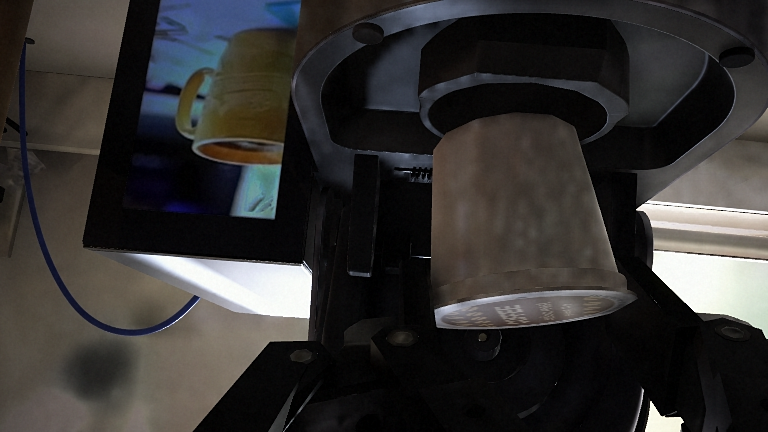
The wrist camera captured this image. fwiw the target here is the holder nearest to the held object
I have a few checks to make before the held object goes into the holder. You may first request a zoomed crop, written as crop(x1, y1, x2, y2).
crop(280, 0, 670, 390)
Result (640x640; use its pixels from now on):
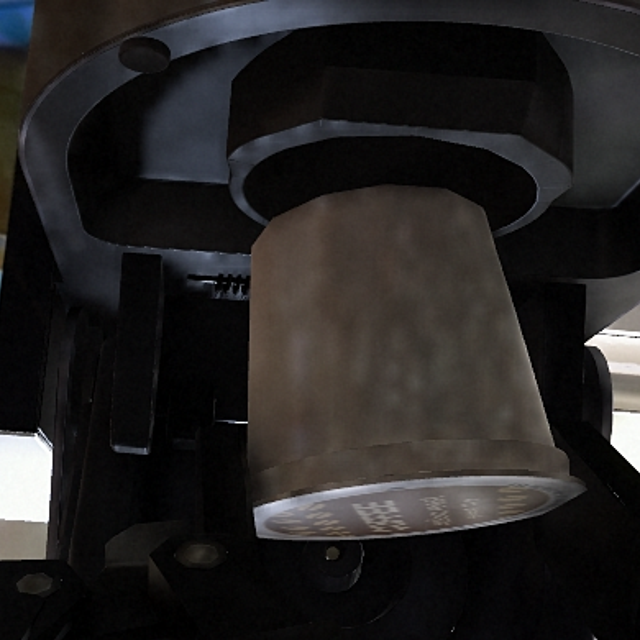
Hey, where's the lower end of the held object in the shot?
(367,235)
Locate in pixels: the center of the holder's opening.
(386,195)
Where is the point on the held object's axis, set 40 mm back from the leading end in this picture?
(400,484)
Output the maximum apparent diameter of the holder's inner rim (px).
292 px
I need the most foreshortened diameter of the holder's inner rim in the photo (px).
113 px
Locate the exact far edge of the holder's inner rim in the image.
(383,245)
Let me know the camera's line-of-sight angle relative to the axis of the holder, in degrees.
67°
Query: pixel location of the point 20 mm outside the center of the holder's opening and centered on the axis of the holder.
(382,314)
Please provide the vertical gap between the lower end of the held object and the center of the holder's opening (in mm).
8 mm
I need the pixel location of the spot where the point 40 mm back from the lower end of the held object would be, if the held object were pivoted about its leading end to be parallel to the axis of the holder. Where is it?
(359,487)
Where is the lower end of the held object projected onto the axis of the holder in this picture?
(385,239)
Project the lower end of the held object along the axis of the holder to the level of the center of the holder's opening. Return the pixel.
(369,190)
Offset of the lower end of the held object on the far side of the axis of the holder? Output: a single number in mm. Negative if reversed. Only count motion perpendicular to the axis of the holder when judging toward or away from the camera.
-2
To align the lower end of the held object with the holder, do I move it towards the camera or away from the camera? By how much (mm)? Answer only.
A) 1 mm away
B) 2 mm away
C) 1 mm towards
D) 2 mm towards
B
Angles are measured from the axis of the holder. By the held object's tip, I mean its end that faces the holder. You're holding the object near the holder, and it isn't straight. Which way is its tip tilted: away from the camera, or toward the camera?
away
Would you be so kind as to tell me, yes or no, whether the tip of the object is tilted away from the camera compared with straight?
Yes
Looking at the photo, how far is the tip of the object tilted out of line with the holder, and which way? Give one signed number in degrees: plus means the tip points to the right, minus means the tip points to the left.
-9°
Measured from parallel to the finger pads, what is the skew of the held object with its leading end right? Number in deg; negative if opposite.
-3
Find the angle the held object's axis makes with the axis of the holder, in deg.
9°
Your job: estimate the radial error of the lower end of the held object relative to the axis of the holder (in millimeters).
3 mm
